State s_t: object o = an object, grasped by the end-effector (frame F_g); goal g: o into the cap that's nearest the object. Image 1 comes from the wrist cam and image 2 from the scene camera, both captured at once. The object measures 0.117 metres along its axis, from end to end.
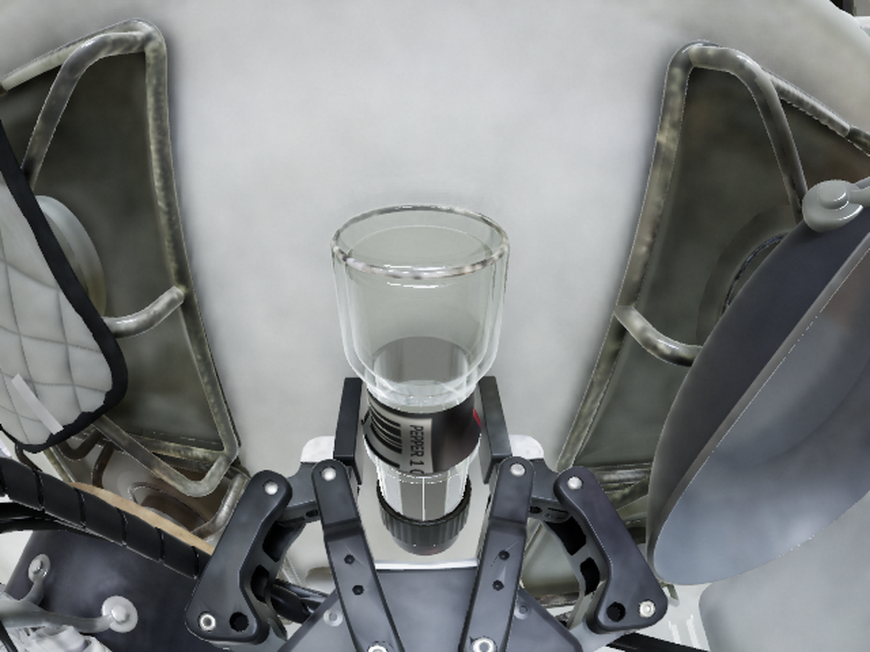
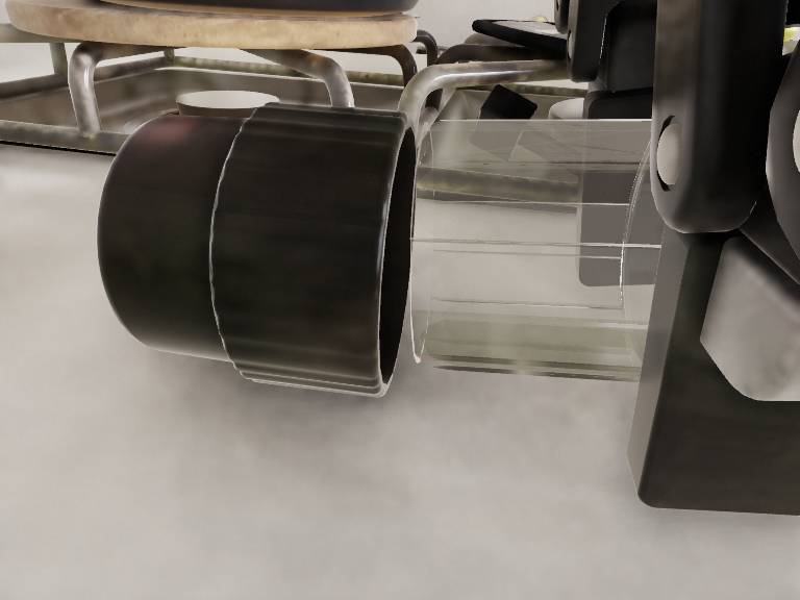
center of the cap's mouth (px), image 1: (423, 485)
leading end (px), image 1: (422, 485)
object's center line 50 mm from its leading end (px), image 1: (422, 410)
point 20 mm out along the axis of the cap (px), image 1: (423, 457)
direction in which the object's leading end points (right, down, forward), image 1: [-0.02, 0.81, 0.58]
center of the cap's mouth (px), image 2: (400, 258)
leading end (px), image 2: (423, 245)
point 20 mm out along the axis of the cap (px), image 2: (529, 271)
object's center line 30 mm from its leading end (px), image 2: (627, 252)
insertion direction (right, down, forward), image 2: [-0.99, -0.10, 0.09]
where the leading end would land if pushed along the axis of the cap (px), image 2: (401, 243)
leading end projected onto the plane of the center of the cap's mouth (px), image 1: (422, 489)
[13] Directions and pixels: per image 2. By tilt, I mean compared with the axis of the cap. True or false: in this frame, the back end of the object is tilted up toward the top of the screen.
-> True
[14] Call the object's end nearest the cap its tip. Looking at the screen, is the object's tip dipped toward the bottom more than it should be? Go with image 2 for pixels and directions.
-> Yes
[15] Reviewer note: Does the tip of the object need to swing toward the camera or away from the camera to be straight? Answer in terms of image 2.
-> The tip needs to swing 2° toward the camera.
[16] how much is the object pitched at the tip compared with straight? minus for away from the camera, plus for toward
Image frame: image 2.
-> -2°
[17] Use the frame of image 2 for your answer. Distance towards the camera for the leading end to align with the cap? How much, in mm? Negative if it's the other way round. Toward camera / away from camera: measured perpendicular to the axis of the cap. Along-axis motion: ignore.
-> -0.7
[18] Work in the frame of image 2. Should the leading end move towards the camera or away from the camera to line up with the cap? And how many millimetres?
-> away, 0.7 mm
